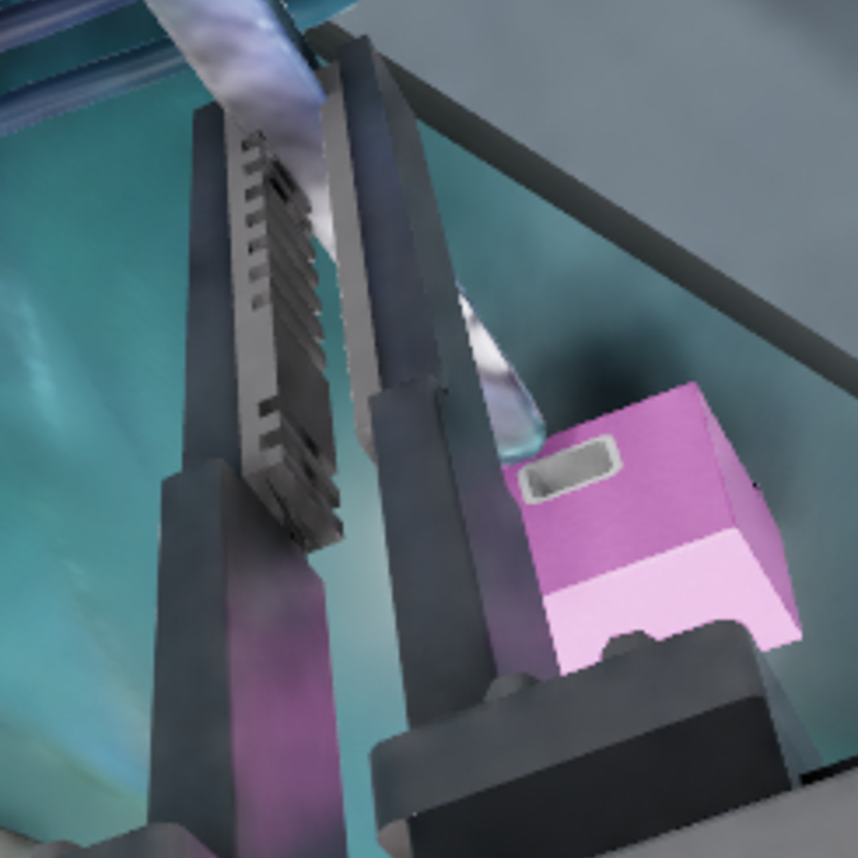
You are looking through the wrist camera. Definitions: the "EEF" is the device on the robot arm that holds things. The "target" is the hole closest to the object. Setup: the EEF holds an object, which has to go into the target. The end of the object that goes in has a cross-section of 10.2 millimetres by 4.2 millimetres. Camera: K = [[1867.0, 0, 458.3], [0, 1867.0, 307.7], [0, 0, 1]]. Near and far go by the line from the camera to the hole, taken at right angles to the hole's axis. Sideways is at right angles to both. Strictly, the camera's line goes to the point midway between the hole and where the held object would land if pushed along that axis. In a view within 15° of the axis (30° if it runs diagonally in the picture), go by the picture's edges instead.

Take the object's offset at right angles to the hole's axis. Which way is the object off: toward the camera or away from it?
Away from the camera, 5.3 mm.
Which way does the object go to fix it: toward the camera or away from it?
Toward the camera, 5.3 mm.
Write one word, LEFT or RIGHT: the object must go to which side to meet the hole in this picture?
RIGHT
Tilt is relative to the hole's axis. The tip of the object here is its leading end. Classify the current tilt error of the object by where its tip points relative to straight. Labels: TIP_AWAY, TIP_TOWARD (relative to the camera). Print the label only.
TIP_TOWARD
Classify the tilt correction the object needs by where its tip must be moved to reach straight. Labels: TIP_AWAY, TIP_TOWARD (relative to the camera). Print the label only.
TIP_AWAY
